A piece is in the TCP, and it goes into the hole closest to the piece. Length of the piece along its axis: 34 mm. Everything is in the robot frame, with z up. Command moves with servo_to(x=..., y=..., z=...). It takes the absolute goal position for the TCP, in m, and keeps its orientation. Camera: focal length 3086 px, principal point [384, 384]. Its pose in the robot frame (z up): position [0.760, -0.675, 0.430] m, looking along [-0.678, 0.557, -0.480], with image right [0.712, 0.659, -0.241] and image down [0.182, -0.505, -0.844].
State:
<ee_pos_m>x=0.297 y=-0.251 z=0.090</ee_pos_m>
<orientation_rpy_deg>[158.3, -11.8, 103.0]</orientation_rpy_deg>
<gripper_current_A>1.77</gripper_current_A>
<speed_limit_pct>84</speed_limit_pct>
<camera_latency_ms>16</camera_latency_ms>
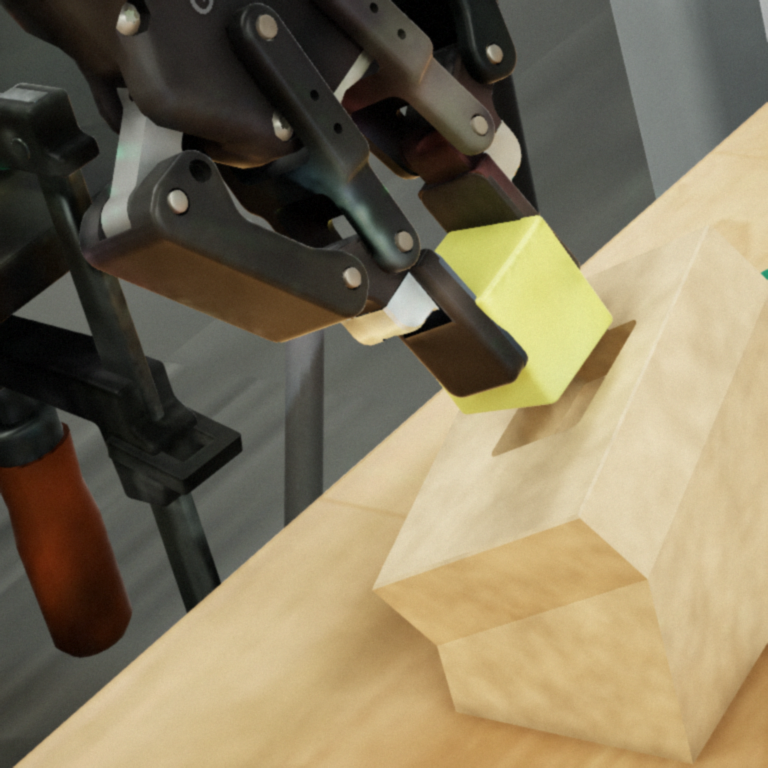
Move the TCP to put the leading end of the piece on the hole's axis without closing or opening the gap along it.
servo_to(x=0.297, y=-0.251, z=0.090)
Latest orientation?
[158.3, -11.8, 103.0]
